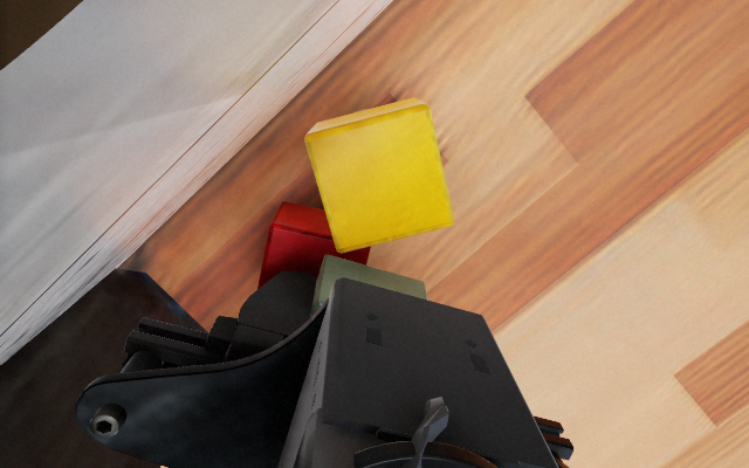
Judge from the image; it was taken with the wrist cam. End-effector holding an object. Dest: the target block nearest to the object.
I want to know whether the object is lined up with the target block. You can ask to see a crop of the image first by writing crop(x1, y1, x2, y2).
crop(210, 88, 590, 468)
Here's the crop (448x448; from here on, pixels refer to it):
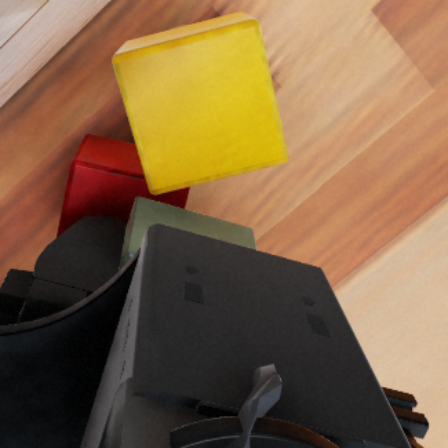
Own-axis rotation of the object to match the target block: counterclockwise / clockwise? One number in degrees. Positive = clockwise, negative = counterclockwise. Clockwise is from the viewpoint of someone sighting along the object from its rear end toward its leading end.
-4
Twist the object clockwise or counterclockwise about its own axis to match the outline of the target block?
Counterclockwise
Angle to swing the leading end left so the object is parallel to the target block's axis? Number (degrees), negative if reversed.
1
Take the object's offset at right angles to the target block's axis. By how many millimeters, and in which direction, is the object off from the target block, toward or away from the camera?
5 mm away from the camera
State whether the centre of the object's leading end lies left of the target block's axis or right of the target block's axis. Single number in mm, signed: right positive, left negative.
15
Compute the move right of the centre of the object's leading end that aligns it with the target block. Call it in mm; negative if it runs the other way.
-15
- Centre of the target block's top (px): (119,227)
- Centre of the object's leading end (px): (177,263)
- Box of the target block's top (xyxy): [49, 159, 191, 291]
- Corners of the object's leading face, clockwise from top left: (135,194), (254,227), (216,327), (104,297)
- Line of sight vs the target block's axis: 22°
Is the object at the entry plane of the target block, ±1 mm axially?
No
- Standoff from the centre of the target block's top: 8 mm
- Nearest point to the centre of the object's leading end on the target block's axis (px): (116,240)
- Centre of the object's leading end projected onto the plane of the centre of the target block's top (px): (177,250)
